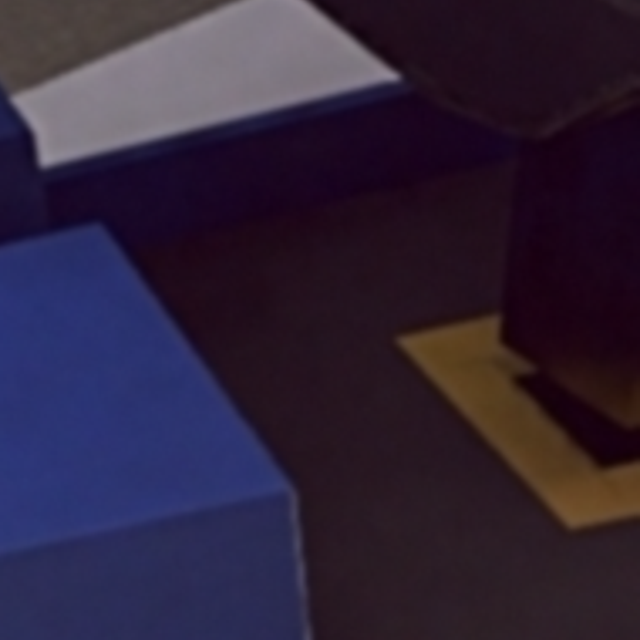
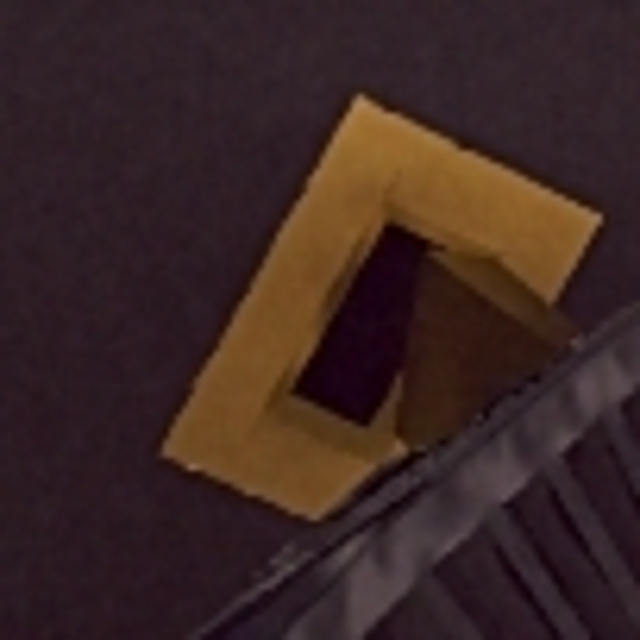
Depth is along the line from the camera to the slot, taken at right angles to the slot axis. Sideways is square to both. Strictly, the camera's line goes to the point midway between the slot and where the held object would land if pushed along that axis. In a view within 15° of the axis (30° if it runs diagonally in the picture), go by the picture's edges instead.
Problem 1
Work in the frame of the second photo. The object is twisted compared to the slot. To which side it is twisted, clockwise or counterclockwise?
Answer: Counterclockwise

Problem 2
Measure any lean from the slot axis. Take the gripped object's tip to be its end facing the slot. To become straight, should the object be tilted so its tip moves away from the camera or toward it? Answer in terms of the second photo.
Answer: It should be tilted so its tip moves toward the camera.

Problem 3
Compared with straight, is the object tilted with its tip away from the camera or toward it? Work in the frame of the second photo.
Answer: It's tilted with its tip away from the camera.

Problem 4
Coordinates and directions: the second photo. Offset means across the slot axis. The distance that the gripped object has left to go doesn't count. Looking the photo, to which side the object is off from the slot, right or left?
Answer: Right

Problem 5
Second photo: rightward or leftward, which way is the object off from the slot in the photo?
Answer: rightward

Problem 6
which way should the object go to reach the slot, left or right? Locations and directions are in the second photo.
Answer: left

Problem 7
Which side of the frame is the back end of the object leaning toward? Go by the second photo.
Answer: Right
